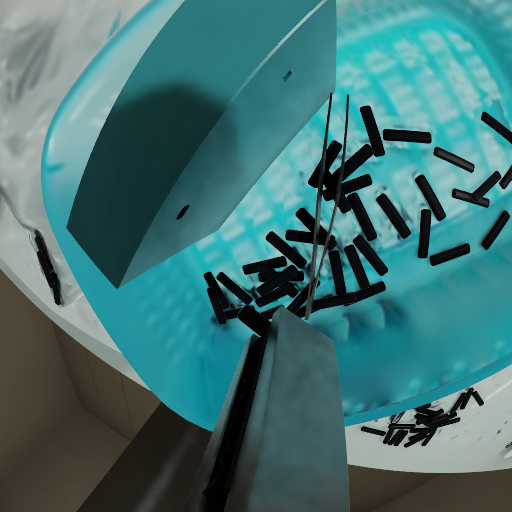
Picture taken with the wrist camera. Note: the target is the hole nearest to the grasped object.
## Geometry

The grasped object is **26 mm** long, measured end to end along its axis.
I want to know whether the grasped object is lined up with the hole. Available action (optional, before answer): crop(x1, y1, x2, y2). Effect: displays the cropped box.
crop(120, 150, 340, 370)
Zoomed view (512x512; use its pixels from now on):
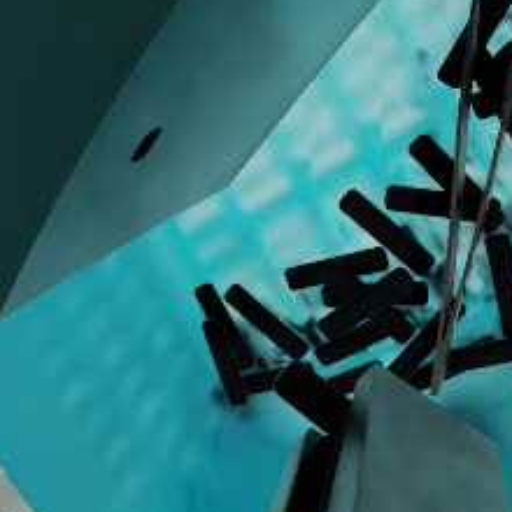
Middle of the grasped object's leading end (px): (281, 371)
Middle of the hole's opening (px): (146, 145)
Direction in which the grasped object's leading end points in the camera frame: [-0.77, -0.63, 0.04]
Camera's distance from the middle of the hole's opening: 8.1 cm
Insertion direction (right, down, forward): [-0.74, -0.67, -0.01]
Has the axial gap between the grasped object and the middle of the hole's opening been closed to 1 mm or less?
No
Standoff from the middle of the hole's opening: 32.9 mm
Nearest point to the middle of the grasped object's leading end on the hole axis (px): (329, 313)
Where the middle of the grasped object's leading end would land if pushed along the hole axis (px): (89, 190)
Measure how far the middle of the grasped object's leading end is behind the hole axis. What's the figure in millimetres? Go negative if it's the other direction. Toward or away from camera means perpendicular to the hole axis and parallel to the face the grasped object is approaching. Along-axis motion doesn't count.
-4.1
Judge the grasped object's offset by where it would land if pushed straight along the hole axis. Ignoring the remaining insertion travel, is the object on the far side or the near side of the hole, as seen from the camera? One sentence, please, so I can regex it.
It is on the near side.
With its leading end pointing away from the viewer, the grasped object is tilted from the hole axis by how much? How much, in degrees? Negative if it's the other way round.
3
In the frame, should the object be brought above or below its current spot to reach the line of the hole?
Above
